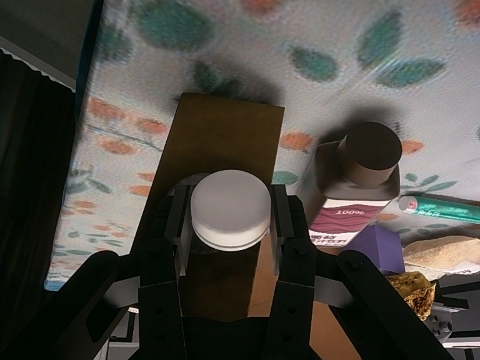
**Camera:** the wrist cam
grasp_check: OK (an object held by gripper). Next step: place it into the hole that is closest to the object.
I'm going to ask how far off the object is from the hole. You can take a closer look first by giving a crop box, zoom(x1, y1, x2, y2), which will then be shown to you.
zoom(110, 100, 350, 340)
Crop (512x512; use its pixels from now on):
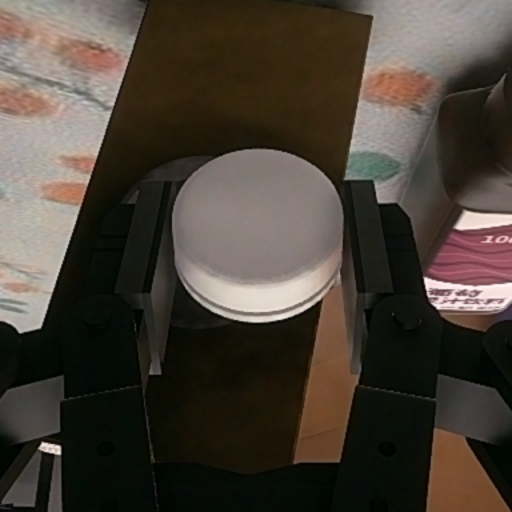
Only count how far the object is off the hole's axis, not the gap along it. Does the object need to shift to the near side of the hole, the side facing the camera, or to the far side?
far
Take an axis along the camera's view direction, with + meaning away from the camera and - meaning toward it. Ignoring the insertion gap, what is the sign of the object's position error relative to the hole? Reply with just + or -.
-
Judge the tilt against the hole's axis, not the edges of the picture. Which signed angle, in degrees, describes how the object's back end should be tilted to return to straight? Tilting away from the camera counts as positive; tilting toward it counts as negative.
-14°
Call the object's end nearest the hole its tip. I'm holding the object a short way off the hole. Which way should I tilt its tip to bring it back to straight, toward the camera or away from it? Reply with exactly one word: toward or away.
away
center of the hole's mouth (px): x=200, y=238
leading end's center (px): x=258, y=248
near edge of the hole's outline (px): x=210, y=320
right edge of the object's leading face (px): x=341, y=237
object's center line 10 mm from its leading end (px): x=257, y=222
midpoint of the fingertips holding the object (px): x=258, y=228
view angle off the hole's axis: 21°
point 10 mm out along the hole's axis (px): x=197, y=222
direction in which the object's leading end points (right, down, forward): [0.00, 0.64, 0.77]
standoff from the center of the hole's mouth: 7.0 mm
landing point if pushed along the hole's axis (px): x=259, y=259
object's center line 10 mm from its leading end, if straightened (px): x=258, y=232
